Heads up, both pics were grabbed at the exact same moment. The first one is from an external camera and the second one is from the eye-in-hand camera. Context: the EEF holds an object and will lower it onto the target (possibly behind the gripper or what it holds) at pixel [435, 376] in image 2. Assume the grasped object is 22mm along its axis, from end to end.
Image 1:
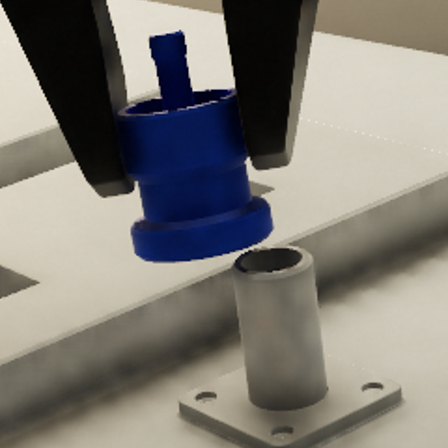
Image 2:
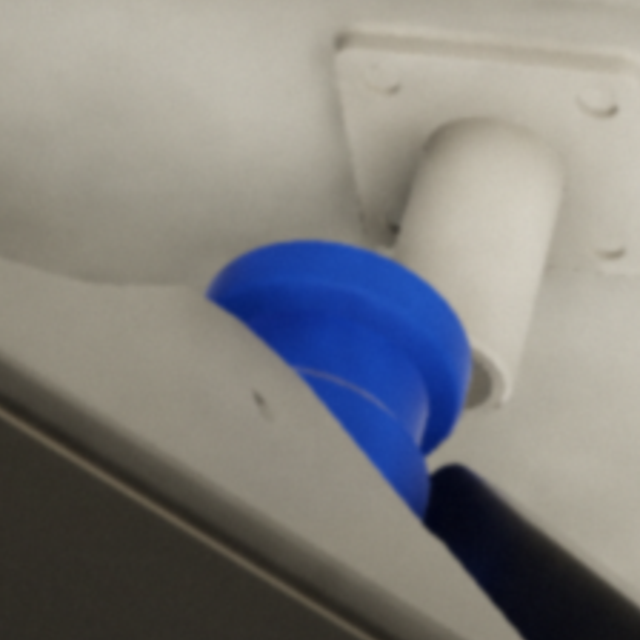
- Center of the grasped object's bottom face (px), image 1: (204, 243)
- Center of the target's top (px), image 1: (271, 259)
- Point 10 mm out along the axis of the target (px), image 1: (260, 167)
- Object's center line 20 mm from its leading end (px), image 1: (169, 52)
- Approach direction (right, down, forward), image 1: [0.15, 0.93, 0.34]
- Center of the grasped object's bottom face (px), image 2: (336, 338)
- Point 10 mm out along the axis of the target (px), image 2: (391, 531)
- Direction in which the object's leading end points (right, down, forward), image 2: [0.23, -0.66, 0.71]
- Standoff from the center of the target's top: 2.1 mm
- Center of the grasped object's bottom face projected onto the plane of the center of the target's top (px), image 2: (345, 307)
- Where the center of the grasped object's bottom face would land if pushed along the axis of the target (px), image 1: (207, 262)
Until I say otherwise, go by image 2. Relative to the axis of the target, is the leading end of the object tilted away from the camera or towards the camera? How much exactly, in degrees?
Away, 9°
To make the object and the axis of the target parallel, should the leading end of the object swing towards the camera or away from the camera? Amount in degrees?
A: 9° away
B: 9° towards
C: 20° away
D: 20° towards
B
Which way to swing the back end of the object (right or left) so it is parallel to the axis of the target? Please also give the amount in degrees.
0°
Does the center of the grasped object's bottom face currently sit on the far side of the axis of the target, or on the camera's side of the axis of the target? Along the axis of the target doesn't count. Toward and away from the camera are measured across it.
Camera's side
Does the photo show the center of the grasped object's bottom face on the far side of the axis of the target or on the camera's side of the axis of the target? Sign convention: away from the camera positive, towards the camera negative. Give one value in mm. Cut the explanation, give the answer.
-3.8
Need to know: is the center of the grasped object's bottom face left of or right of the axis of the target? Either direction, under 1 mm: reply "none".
Left
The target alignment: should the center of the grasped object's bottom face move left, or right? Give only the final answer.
Right
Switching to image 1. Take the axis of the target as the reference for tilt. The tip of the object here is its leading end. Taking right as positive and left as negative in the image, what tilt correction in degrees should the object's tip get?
-3°
